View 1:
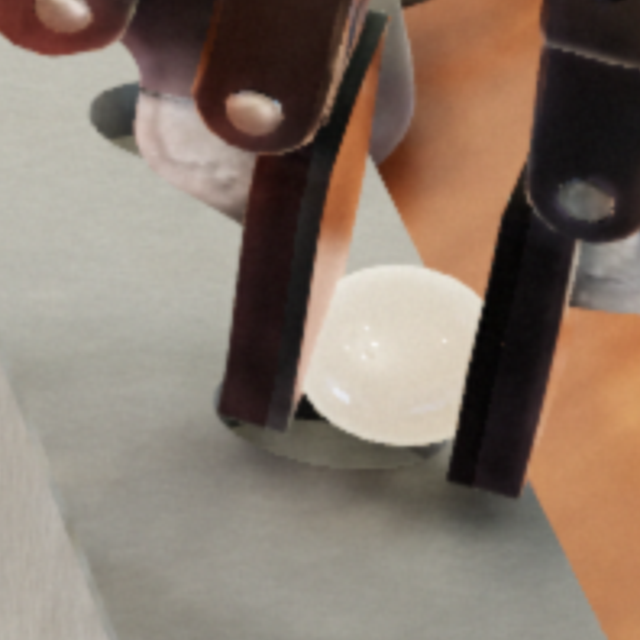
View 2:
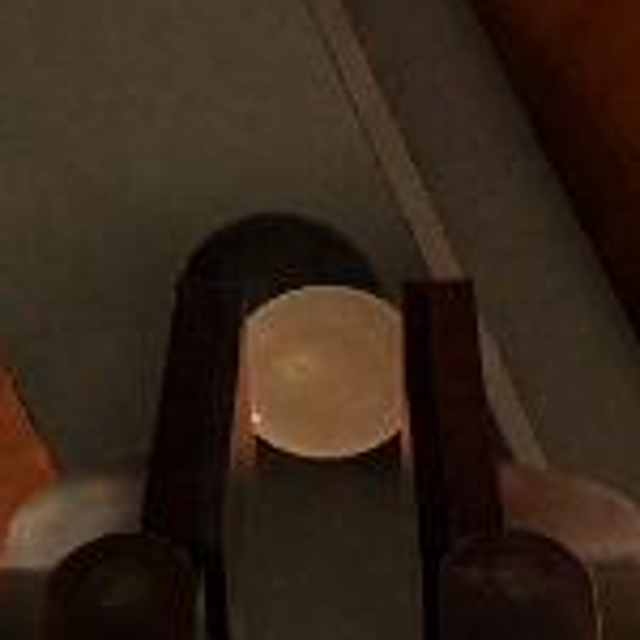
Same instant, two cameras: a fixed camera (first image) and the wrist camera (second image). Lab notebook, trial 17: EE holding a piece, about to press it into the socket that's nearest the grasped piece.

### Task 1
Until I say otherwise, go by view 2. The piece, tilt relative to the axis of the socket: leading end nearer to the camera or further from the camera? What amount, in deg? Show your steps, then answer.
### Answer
Leading end at x=326, y=348
10 mm back along its center line: x=324, y=411
If it were straight, that would be at x=318, y=378
The difference has a component of 32.1 px further from the camera
At about 9.81 px/mm, that's 32.1 / 9.81 = 3.3 mm
Its tail end leans asin(3.3 / 10) = 19° that way, so its leading end points nearer to the camera
So: 19° nearer
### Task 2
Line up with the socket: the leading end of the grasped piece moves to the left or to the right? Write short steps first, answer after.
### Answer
Leading end at x=326, y=348, socket at x=276, y=316
Gap along the axis ≈ 5.3 mm
Pushed straight in, it lands at x=330, y=334
Its miss has a component of 56.9 px to the right
Scale that way ≈ 9.53 px/mm
Offset = 56.9 / 9.53 = 6.0 mm
So: left
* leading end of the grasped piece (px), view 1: x=395, y=385
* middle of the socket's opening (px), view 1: x=331, y=415
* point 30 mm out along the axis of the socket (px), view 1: x=380, y=125
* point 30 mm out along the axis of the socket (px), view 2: x=241, y=407
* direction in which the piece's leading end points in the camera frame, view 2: [0.06, -0.59, 0.81]
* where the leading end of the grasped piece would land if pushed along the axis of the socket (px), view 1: x=386, y=436
